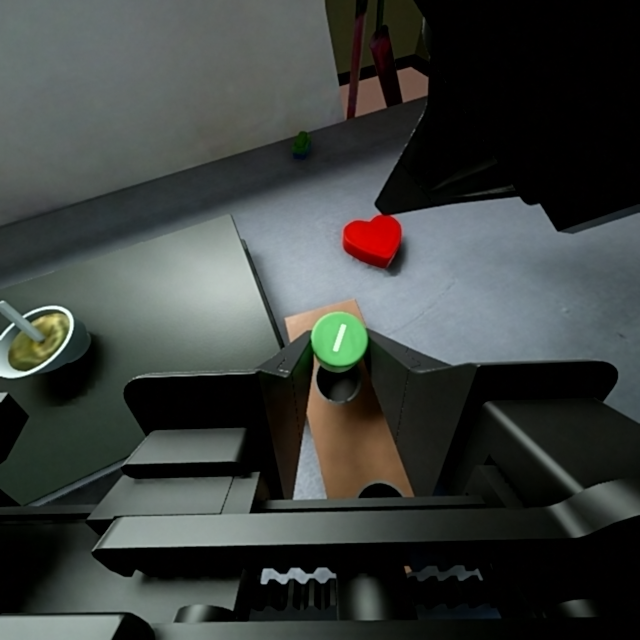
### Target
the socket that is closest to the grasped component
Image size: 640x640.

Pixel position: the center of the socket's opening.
(338, 378)
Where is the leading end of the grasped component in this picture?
(336, 349)
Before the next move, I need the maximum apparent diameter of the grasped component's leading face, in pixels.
45
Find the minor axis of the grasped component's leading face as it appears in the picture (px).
44
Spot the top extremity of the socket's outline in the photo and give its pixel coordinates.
(337, 355)
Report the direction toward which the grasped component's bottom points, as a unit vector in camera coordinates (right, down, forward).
[0.03, 0.36, 0.93]
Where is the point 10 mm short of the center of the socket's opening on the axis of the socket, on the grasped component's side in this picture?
(339, 376)
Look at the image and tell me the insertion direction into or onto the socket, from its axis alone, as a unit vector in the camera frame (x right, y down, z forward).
[0.03, 0.37, 0.93]
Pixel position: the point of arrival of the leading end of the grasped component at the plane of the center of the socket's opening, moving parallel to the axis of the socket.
(336, 352)
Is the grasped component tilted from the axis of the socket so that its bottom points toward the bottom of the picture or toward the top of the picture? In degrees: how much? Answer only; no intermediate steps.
1 deg up
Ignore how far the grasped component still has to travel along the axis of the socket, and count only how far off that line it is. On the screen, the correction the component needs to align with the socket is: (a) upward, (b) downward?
(b) downward
